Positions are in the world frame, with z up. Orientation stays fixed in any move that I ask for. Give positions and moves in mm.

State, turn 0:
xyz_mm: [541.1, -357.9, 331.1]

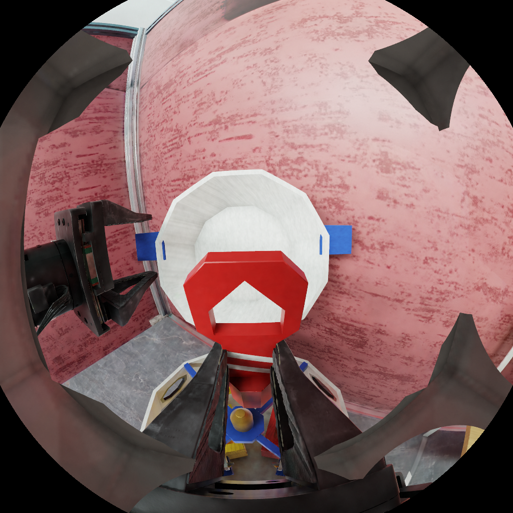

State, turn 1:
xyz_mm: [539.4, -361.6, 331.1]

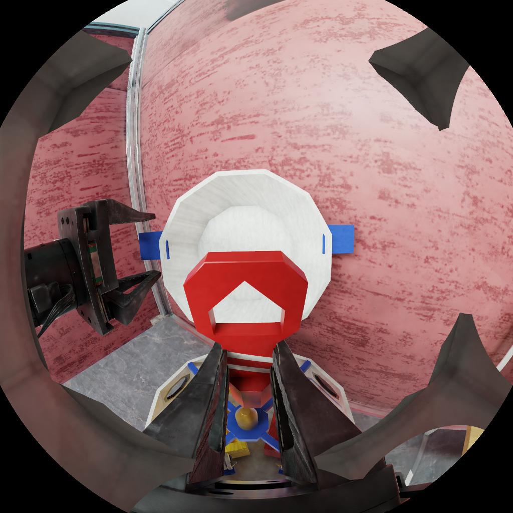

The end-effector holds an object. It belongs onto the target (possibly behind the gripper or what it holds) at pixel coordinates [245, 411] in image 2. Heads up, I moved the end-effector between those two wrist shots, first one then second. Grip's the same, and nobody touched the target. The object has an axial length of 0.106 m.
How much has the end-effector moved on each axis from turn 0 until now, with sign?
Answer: [-1.7, -3.7, 0.0]

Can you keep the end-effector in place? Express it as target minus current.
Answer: [0.0, 0.0, 0.0]
